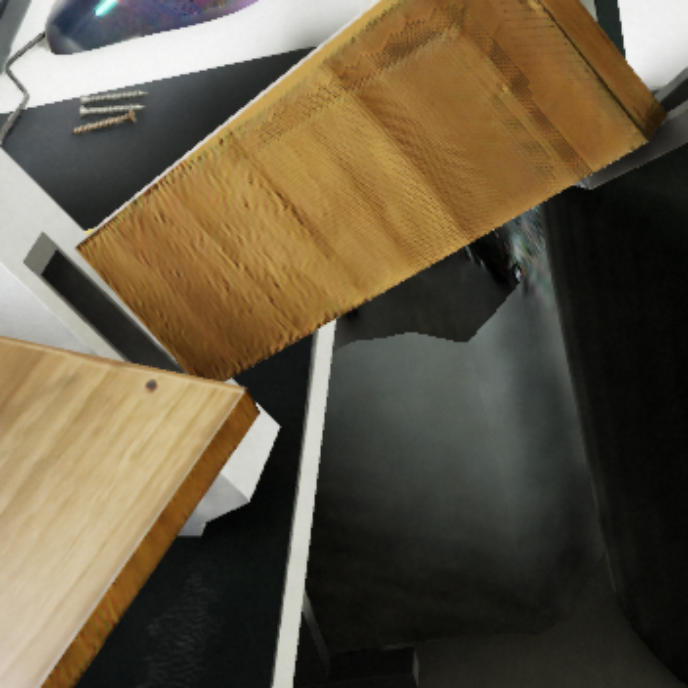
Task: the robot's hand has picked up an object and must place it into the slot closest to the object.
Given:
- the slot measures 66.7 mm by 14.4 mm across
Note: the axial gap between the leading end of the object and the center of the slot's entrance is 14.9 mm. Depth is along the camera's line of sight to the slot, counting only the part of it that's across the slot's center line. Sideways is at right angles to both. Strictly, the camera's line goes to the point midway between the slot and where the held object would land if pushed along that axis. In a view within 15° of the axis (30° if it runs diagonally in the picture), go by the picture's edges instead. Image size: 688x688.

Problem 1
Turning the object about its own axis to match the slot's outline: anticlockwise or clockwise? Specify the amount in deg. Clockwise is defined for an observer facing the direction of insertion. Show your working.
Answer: Across its leading end, its midline runs from (85, 237) to (215, 381)
Matched to the slot, that would run from (76, 247) to (222, 371)
So it's rolled about 9° clockwise
So: Anticlockwise, 9°
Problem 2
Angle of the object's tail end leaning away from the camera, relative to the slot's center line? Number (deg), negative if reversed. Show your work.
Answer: If it were straight, the object would be seen about 50° from end-on
It's seen about 36° from end-on
Its tail end leans 50 - 36 = 14° nearer to the camera, so its leading end points further from the camera
So: -14
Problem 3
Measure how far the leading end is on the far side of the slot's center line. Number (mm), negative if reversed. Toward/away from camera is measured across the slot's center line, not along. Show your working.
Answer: Leading end at (151, 310), slot at (118, 329)
Gap along the axis ≈ 14.9 mm
Pushed straight in, it lands at (122, 327)
Its miss has a component of 4.7 px further from the camera
Scale that way ≈ 1.95 px/mm
Offset = 4.7 / 1.95 = 2.4 mm
So: 2.4
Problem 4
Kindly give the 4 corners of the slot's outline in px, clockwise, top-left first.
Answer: (56, 248), (191, 380), (178, 408), (40, 274)
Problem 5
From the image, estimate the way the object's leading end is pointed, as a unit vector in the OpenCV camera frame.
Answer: [-0.56, 0.25, 0.79]
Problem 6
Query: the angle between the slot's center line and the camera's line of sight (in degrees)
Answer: 48°
